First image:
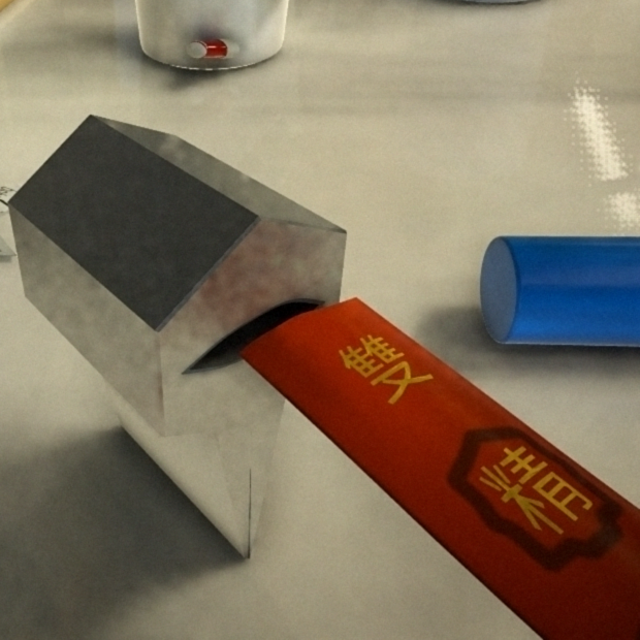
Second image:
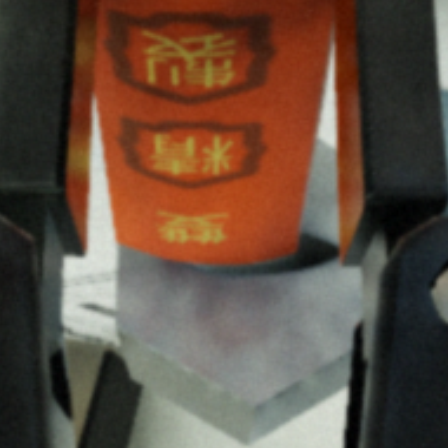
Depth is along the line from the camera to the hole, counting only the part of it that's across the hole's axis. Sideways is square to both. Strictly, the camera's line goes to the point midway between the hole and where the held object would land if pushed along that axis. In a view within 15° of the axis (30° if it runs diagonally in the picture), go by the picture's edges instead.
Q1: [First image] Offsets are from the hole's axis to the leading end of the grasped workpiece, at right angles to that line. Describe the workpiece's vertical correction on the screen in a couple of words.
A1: Move it down
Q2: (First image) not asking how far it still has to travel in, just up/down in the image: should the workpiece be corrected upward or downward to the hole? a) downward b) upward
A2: a
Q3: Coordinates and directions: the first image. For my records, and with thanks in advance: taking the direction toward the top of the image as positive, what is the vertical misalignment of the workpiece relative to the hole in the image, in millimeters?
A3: +6 mm
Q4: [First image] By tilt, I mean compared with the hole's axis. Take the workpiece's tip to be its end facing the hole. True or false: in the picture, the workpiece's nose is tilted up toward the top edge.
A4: True
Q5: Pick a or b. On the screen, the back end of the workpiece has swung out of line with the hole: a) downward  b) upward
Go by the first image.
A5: a
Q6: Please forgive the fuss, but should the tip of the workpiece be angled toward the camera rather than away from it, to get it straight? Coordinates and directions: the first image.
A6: No
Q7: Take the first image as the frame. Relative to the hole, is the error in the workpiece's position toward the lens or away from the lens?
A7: Away from the lens
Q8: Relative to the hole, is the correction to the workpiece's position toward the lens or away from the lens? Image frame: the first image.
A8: Toward the lens
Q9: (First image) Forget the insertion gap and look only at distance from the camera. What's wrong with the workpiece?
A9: Too far from the camera.
